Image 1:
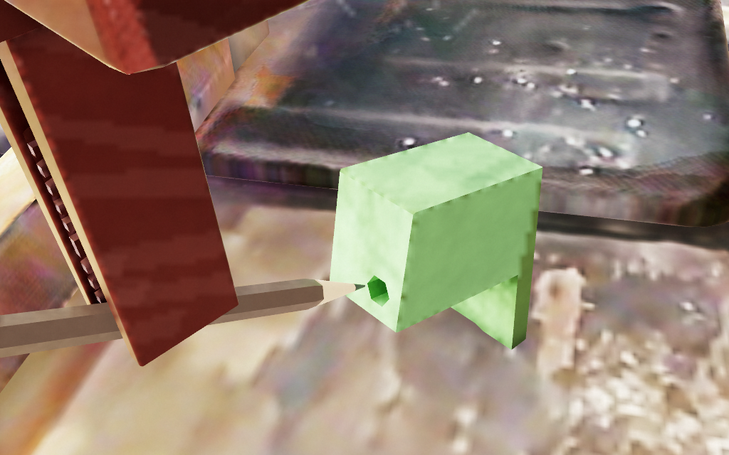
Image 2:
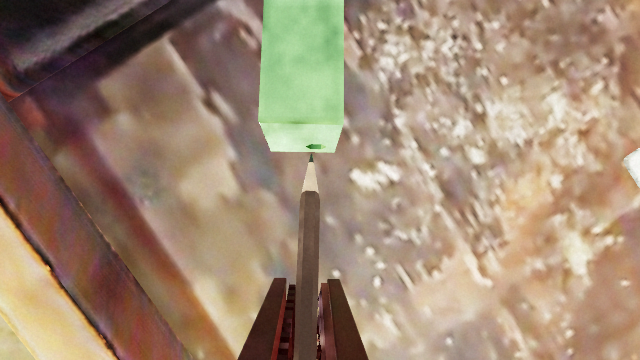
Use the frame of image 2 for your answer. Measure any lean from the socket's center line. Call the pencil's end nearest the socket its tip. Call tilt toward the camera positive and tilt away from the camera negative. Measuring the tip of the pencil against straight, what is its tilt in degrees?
-13°

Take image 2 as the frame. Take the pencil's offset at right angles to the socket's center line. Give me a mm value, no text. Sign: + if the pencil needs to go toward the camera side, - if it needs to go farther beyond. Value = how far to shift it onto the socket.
-1.8

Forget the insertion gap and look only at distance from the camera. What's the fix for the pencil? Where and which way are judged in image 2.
Move it away from the camera.

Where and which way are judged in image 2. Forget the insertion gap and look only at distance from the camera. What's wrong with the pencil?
Too close to the camera.

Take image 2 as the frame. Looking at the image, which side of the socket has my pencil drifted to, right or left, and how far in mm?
Left, 1.7 mm

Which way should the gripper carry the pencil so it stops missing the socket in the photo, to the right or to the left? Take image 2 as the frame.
It should carry it to the right.
